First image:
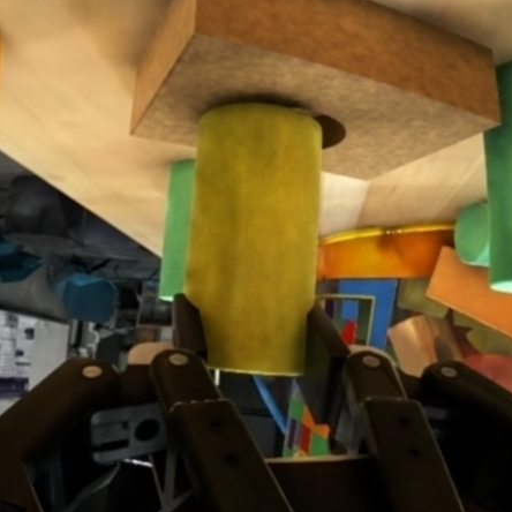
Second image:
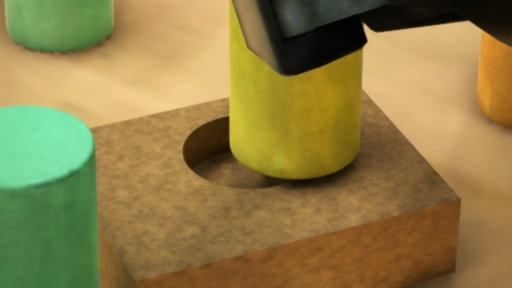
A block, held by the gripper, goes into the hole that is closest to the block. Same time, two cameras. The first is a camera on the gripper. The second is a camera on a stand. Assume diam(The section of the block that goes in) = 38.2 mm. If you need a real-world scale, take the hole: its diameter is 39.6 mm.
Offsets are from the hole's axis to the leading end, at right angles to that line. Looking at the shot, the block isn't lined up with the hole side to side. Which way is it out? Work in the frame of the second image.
Right
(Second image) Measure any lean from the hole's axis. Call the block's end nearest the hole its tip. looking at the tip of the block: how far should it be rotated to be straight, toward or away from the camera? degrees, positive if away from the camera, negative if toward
+1.6°
